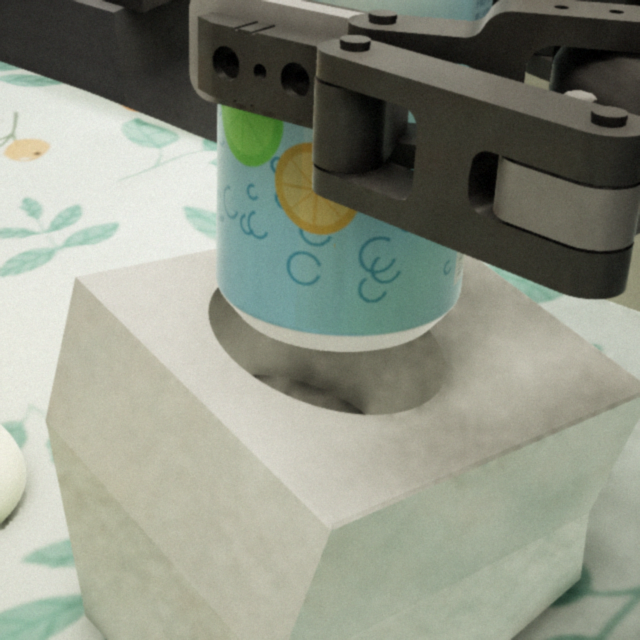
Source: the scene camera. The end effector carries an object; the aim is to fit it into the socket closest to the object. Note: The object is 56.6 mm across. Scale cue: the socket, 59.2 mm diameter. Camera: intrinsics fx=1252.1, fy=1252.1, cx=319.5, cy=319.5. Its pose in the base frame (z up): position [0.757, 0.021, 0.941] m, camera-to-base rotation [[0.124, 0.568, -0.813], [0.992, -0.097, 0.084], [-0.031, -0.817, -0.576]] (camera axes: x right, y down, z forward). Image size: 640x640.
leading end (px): (336,304)
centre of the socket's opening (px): (328,335)
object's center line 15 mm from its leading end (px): (340,245)
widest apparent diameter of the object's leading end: 210 px
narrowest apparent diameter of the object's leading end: 93 px
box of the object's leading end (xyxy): [231, 260, 441, 354]
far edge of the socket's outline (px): (348,278)
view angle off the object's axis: 64°
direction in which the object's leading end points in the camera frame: [-0.05, 0.89, 0.46]
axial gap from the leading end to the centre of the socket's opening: 10.6 mm
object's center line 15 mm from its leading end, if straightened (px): (355,250)
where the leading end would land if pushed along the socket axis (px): (324,340)

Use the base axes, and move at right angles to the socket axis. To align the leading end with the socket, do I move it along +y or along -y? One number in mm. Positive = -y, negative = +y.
-1.4

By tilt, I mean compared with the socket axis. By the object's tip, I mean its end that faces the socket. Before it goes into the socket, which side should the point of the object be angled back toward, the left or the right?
It should be angled back toward the left.

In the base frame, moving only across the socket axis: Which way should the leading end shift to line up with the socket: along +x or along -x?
-x

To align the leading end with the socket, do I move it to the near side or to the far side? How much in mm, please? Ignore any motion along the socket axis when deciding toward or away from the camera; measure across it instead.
2.8 mm to the far side

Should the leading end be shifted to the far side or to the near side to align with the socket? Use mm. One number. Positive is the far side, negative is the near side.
2.8

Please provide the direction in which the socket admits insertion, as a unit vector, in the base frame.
[0.00, -0.31, -0.95]

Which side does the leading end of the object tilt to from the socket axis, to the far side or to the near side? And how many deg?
3° to the near side

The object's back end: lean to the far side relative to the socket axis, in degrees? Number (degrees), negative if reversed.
3

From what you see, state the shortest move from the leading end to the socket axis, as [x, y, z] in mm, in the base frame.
[-2.5, 1.4, -0.5]
